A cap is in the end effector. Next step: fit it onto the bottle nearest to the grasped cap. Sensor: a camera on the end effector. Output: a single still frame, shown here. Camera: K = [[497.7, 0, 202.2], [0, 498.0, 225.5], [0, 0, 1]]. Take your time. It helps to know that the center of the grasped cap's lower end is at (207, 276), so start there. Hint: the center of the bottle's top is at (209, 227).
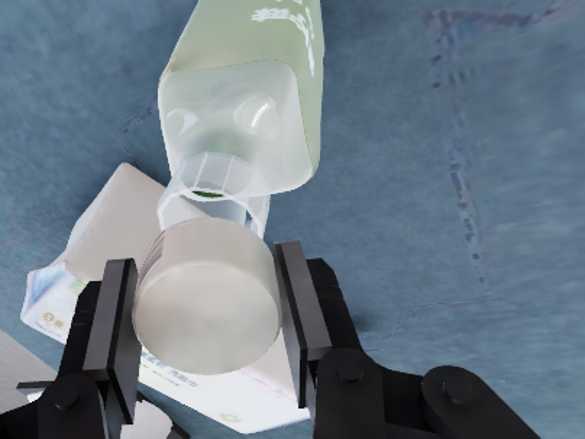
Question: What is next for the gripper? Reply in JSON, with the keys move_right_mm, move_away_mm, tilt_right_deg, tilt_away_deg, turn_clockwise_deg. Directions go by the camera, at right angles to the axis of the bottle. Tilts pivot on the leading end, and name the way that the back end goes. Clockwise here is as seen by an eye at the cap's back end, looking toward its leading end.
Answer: {"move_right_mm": -3.7, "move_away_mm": -1.4, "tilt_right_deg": -9, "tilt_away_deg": 19, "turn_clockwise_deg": 0}
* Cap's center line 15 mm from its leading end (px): (206, 311)
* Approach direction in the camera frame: [0.24, -0.71, 0.66]
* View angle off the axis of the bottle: 48.8°
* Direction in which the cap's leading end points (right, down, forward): [0.02, -0.50, 0.87]
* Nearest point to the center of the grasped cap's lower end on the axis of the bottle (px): (196, 270)
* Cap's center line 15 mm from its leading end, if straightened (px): (194, 321)
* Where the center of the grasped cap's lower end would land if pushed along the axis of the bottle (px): (220, 234)
